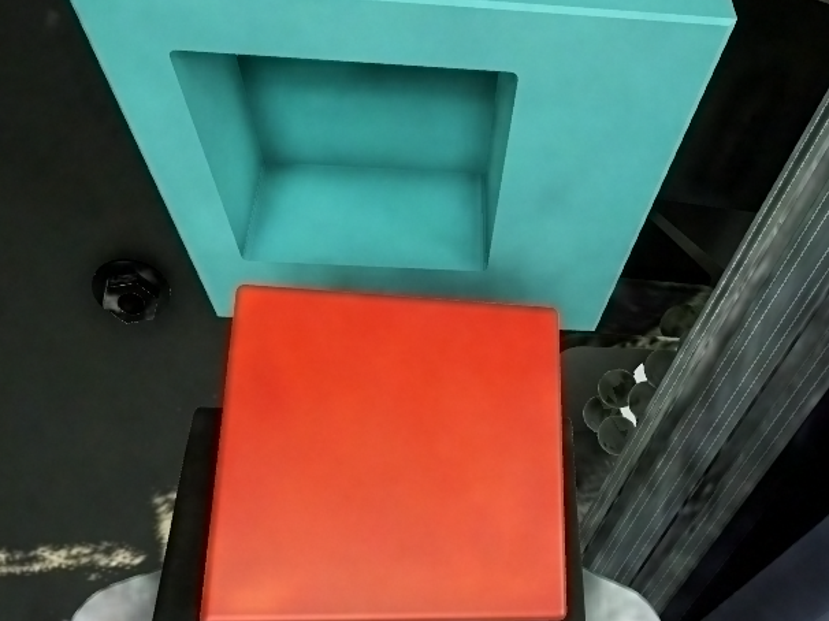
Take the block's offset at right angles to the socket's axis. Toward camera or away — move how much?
16.8 mm toward the camera.

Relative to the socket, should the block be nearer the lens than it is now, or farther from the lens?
Nearer

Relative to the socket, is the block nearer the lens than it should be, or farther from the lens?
Farther

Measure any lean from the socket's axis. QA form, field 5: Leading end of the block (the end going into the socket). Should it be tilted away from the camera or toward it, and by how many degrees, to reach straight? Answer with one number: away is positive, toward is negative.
15°

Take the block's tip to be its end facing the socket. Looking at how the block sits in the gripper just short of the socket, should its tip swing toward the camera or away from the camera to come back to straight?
Its tip should swing 15° away from the camera.

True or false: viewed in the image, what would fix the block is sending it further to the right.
False

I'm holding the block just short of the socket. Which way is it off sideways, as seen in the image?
Right.

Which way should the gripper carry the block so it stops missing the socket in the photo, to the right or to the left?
It should carry it to the left.

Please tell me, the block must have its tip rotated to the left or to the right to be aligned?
To the right.
